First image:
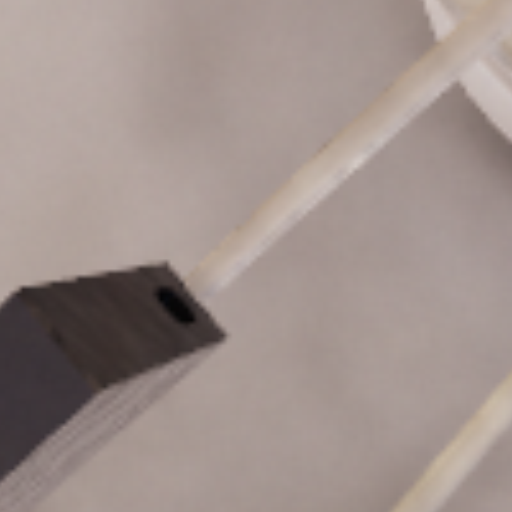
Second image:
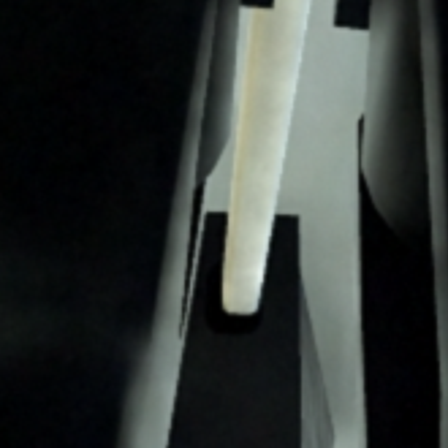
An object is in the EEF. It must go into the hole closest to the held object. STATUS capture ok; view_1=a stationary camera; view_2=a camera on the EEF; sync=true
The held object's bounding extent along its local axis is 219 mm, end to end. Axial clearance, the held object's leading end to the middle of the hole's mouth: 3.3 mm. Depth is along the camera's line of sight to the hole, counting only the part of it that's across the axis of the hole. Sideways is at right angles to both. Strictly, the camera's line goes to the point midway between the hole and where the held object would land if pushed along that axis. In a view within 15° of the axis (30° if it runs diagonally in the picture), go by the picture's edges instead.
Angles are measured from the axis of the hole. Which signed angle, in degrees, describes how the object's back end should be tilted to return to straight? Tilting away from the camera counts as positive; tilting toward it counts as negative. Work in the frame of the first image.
+3.5°
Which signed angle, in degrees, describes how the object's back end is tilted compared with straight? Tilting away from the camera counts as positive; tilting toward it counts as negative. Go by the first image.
-3.5°
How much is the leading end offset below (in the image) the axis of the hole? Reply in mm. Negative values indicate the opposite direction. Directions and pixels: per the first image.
+0.3
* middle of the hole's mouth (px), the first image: [175, 306]
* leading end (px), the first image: [196, 290]
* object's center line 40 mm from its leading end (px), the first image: [456, 50]
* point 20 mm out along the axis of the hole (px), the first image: [303, 193]
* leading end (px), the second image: [241, 285]
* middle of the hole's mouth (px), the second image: [234, 298]
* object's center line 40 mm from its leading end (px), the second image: [267, 68]
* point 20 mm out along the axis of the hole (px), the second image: [251, 187]
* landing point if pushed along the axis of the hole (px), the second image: [238, 302]
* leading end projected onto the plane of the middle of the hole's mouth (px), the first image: [176, 308]
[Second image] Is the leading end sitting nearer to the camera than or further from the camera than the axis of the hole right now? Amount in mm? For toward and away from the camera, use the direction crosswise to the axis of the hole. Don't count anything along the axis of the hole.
nearer, 0.4 mm
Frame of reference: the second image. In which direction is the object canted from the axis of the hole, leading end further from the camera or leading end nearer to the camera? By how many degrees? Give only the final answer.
further, 3.9°
